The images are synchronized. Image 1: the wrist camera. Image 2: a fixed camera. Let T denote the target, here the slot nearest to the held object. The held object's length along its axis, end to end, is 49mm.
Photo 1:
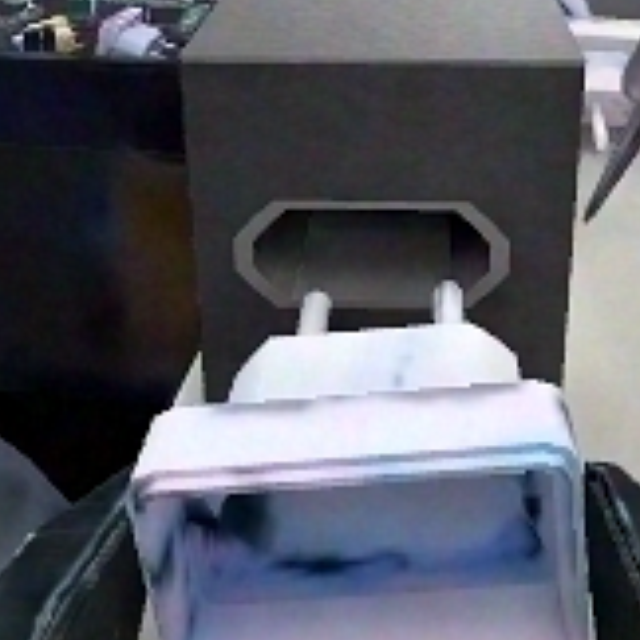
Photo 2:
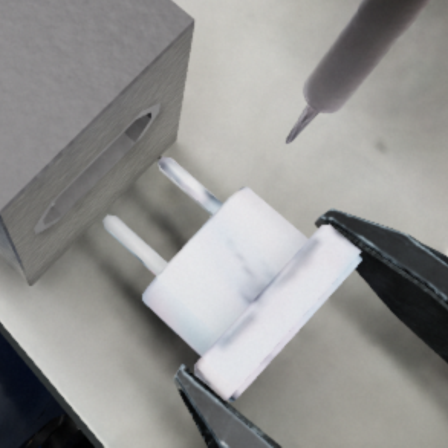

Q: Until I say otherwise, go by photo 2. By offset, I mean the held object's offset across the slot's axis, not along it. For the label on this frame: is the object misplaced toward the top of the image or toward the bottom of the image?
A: Top

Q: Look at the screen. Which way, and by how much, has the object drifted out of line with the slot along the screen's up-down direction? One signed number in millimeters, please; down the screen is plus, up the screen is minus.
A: -2 mm

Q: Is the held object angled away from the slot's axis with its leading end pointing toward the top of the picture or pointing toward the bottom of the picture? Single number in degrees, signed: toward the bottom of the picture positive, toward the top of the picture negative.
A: 0

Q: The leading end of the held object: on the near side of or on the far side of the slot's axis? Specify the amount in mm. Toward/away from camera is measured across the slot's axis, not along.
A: 0 mm

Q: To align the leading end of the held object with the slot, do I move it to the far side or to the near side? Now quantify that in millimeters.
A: 0 mm

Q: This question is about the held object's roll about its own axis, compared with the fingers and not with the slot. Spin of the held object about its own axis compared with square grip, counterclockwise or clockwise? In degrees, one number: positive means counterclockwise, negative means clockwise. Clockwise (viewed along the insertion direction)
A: 8

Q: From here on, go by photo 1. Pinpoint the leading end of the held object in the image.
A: (382, 291)

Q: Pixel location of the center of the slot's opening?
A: (371, 256)

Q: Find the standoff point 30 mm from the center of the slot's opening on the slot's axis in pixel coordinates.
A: (358, 386)

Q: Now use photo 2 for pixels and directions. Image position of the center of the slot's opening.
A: (98, 168)

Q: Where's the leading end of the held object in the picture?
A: (133, 188)

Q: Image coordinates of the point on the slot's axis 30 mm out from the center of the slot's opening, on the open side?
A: (192, 254)

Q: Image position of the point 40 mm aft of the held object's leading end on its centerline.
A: (264, 306)

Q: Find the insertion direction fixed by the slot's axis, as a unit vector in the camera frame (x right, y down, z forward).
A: [-0.71, -0.65, 0.27]

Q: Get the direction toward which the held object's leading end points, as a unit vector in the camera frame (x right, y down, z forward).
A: [-0.71, -0.65, 0.27]

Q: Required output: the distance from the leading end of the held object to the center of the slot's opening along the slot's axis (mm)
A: 9 mm

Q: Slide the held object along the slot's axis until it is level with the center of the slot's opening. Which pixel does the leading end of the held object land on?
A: (104, 162)

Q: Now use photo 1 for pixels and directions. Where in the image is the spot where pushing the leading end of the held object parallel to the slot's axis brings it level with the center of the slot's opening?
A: (384, 256)
